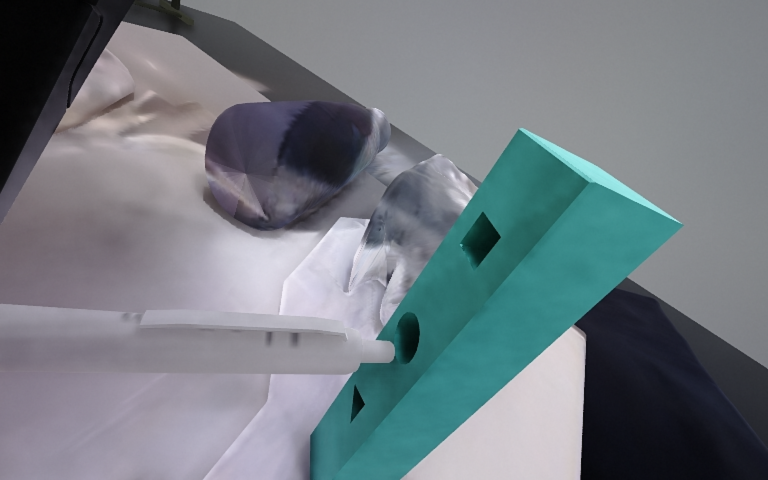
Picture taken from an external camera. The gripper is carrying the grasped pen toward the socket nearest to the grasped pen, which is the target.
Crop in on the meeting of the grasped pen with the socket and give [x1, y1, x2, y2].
[170, 210, 430, 470]
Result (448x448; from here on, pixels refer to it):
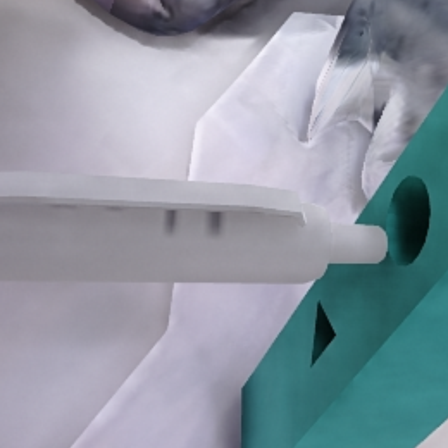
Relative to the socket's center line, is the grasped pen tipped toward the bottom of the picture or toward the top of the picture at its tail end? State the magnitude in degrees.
down, 6°
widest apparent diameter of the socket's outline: 91 px
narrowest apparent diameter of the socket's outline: 42 px
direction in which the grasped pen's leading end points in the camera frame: [0.91, 0.16, 0.39]
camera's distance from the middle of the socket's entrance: 8.1 cm
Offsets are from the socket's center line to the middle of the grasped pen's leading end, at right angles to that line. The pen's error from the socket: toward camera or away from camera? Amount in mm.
Away from camera, 5.1 mm.
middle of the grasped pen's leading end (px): [381, 244]
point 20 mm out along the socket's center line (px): [261, 194]
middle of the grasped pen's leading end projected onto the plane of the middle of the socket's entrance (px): [385, 245]
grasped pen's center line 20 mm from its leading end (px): [237, 239]
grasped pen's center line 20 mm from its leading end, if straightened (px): [240, 222]
